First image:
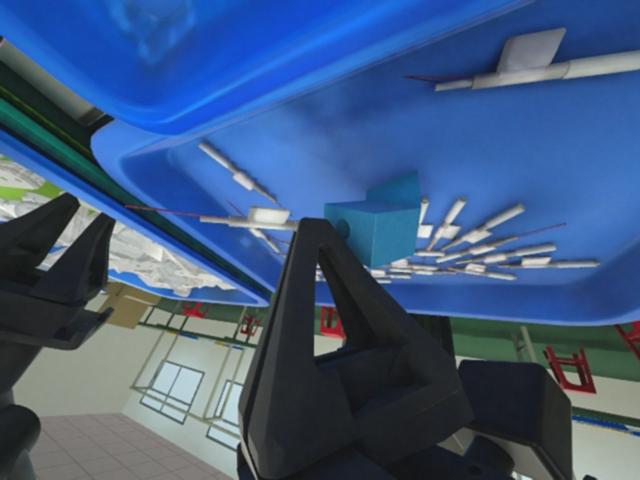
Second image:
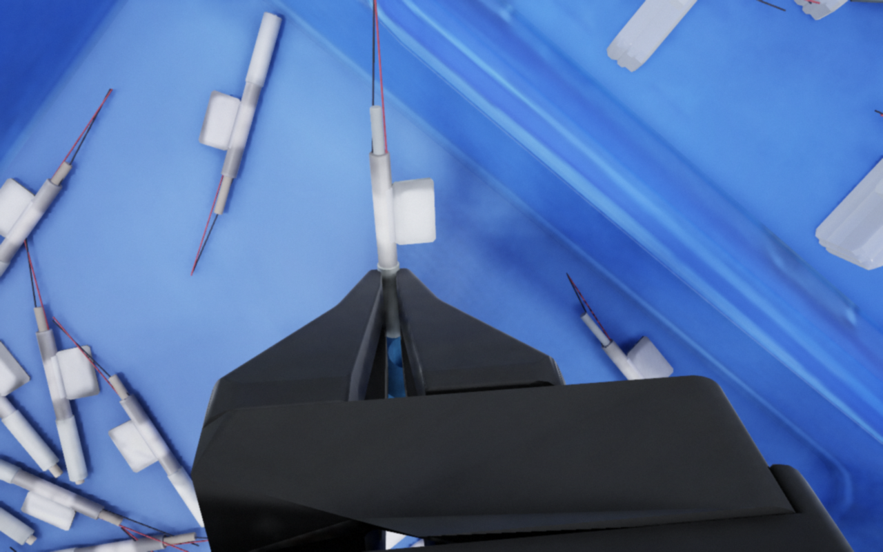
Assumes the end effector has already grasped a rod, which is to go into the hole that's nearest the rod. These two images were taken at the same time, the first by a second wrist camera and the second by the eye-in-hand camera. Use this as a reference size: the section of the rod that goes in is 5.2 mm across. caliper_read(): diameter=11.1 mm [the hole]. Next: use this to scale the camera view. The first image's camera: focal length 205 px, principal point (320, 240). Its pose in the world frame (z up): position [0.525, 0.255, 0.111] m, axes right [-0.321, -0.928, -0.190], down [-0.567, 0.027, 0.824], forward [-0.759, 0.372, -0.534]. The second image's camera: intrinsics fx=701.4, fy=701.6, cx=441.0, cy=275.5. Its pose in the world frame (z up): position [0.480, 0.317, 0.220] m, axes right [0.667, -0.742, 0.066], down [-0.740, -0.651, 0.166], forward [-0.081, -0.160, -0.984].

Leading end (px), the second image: (393, 332)
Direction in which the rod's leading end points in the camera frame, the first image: [0.89, 0.04, 0.45]
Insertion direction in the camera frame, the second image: [0.00, 0.71, 0.70]
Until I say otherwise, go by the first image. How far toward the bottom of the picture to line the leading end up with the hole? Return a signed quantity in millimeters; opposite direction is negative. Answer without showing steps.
1.6
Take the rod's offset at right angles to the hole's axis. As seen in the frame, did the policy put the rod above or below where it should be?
Above
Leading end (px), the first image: (330, 228)
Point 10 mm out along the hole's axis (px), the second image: (408, 324)
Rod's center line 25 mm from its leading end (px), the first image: (283, 224)
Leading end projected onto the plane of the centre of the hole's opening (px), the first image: (336, 227)
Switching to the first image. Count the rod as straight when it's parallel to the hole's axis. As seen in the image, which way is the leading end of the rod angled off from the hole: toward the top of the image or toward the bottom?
bottom
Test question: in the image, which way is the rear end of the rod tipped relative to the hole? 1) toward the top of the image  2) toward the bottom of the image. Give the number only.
1
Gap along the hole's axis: 3.6 mm
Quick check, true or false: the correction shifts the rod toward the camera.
True
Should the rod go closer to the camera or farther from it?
Closer
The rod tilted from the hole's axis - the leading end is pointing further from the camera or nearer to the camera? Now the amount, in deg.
Nearer, 5°
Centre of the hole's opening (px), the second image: (410, 351)
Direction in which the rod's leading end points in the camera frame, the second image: [0.03, 0.85, 0.53]
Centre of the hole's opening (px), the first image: (342, 229)
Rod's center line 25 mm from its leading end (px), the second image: (387, 245)
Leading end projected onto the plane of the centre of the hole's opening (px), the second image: (394, 342)
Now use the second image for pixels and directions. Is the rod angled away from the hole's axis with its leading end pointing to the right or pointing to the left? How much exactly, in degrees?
0°
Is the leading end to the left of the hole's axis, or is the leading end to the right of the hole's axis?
Left
